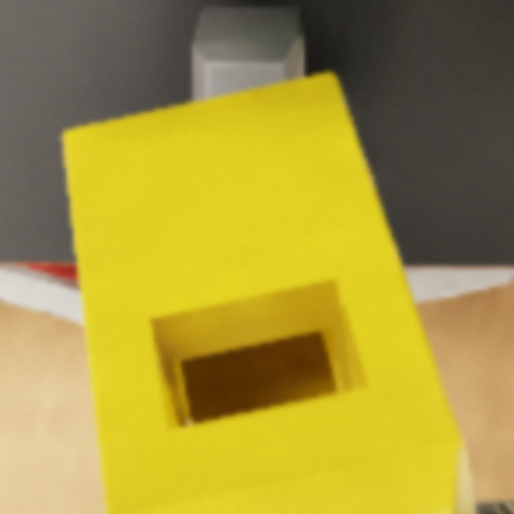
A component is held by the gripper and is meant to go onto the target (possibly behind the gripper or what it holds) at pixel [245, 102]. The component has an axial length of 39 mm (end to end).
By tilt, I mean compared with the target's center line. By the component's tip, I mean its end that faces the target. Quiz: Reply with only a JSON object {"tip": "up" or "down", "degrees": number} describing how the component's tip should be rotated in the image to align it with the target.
{"tip": "down", "degrees": 10.1}
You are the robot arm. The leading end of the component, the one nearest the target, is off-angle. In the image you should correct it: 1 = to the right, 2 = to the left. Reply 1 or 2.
1
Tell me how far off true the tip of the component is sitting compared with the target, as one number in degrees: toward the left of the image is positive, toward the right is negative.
8.6°
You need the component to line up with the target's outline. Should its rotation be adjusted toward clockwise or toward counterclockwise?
It should be adjusted toward clockwise.
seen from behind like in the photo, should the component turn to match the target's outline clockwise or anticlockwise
clockwise
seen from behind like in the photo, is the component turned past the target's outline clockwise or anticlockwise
anticlockwise
